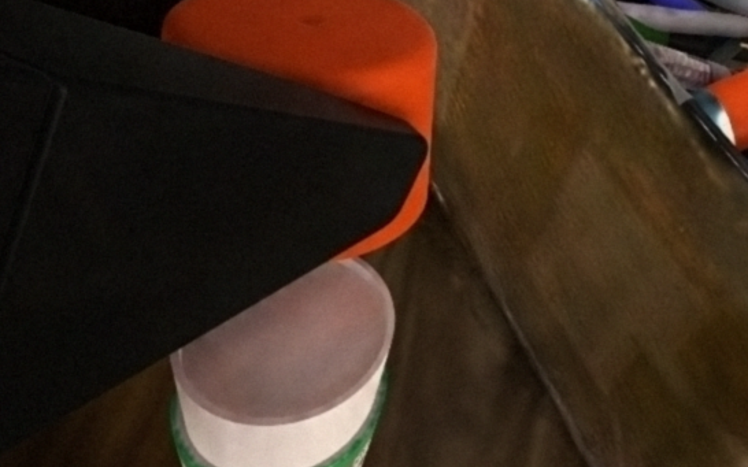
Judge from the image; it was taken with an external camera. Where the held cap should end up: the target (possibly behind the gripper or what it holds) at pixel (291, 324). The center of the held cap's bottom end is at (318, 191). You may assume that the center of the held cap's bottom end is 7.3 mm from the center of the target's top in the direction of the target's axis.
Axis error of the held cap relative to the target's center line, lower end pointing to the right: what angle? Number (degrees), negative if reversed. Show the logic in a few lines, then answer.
Lower end at (318, 191)
20 mm back along its center line: (312, 47)
If it were straight, that would be at (329, 77)
The difference has a component of 19.2 px to the left
At about 10.72 px/mm, that's 19.2 / 10.72 = 1.8 mm
Its back end leans asin(1.8 / 20) = 5° that way, so its lower end points to the right
Final answer: +5
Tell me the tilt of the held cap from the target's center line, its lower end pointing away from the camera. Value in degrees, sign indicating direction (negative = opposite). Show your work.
If it were straight, the held cap would be seen about 36° from end-on
It's seen about 51° from end-on
Its back end leans 51 - 36 = 15° further from the camera, so its lower end points nearer to the camera
Final answer: -15
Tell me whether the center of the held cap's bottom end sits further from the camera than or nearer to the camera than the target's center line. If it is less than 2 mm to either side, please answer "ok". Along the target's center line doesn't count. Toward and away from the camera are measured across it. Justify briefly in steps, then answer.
Lower end at (318, 191), target at (291, 324)
Gap along the axis ≈ 7.3 mm
Pushed straight on, it lands at (315, 224)
Its miss has a component of 99.6 px further from the camera
Scale that way ≈ 7.08 px/mm
Offset = 99.6 / 7.08 = 14.1 mm
Final answer: further
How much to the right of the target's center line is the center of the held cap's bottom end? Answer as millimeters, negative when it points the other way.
+1.8
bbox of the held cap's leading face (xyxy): [192, 133, 426, 266]
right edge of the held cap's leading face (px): (427, 187)
